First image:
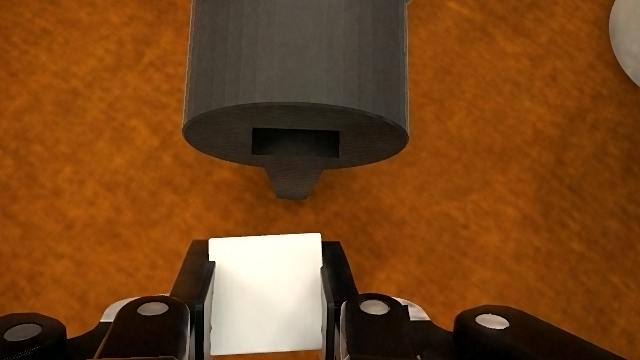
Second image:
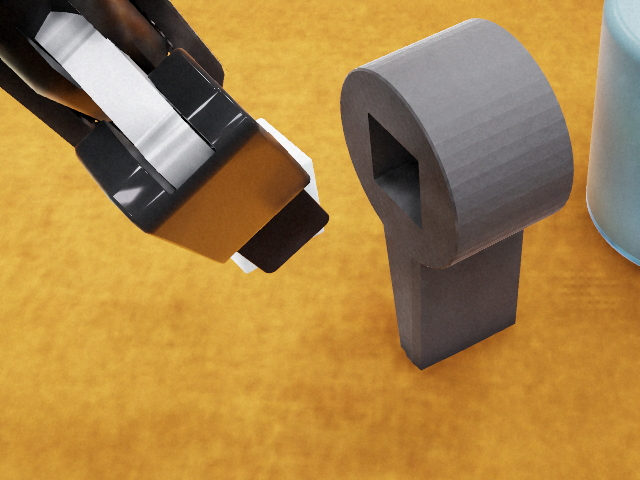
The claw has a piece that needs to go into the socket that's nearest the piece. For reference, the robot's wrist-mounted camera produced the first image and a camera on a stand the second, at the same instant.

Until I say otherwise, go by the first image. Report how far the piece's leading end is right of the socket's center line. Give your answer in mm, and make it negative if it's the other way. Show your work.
Leading end at (269, 241), socket at (296, 143)
Gap along the axis ≈ 27.0 mm
Pushed straight in, it lands at (273, 132)
Its miss has a component of 23.1 px left
Scale that way ≈ 3.93 px/mm
Offset = 23.1 / 3.93 = 5.9 mm
=> -5.9
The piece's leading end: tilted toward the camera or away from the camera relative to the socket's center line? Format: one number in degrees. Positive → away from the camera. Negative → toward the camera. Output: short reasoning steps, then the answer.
If it were straight, the piece would be seen about 83° from end-on
It's seen about 83° from end-on
Its rear end leans 83 - 83 = 0°
=> 0
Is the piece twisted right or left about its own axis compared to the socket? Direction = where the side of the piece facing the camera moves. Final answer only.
left
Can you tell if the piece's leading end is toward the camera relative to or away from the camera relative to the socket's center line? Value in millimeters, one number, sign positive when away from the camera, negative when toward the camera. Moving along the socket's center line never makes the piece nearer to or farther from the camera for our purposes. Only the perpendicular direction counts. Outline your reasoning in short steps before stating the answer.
The first image: leading end at (269, 241), socket at (296, 143)
The second image: leading end at (293, 174), socket at (394, 171)
Let g be the gap along the axis, d the offset away from the first image's camera, and s the offset to the right in the first image
s ≈ -5.9 mm
In the first image it looks 23.3 mm out along the axis: 0.96 g + 0.28 d + 0.01 s = 23.3
In the second image it looks -10.5 mm across the axis (down is positive): 0.69 d + 0.72 s = -10.5
Solving: g = 27.0 mm, d = -9.1 mm
=> -9.1
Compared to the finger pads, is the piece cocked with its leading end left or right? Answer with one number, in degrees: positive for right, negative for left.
-2
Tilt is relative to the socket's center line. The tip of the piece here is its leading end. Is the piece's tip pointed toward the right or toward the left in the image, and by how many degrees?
Toward the left, 4°
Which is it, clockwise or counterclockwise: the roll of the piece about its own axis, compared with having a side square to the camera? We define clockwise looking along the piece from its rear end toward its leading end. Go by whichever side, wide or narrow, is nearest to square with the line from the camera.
counterclockwise
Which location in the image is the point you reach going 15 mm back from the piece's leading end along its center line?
(271, 306)
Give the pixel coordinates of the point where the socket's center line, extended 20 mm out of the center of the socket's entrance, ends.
(294, 218)
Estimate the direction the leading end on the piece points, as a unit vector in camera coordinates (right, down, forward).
[-0.05, -0.98, 0.22]
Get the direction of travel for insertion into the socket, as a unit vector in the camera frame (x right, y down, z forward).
[0.02, -0.97, 0.22]
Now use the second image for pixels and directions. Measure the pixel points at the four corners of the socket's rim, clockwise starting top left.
(367, 111), (418, 160), (422, 230), (373, 180)
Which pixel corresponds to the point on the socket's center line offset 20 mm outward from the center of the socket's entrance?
(331, 201)
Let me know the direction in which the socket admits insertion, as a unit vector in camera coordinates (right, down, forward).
[0.86, -0.41, 0.29]
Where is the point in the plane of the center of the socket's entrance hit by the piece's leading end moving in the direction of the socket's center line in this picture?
(381, 134)
